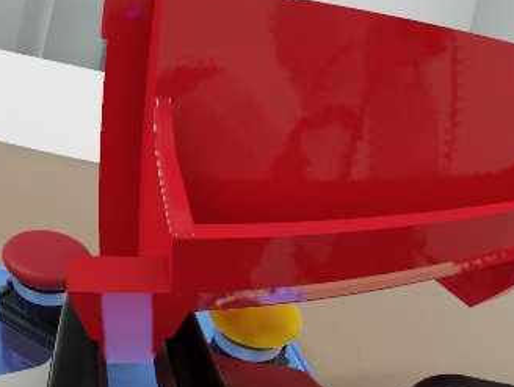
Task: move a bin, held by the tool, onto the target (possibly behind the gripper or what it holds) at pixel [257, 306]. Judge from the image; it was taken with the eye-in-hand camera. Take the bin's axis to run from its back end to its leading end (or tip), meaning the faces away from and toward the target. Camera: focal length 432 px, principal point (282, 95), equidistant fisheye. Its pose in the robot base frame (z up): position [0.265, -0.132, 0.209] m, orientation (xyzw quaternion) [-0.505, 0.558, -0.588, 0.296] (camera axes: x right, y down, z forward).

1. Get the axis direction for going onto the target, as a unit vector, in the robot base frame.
[0.00, 0.00, -1.00]
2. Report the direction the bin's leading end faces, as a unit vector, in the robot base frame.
[-0.05, -0.13, -0.99]
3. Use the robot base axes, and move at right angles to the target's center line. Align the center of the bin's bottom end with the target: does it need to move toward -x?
Yes
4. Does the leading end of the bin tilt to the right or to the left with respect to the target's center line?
Right
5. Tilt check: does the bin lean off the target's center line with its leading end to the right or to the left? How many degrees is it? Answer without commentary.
Right, 8.1 degrees
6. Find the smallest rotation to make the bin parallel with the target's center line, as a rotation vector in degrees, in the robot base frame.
[7, -3, 0]
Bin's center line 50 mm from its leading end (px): (271, 91)
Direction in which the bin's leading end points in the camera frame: [-0.13, 0.98, 0.13]
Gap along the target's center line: 37.5 mm
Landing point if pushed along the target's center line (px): (233, 300)
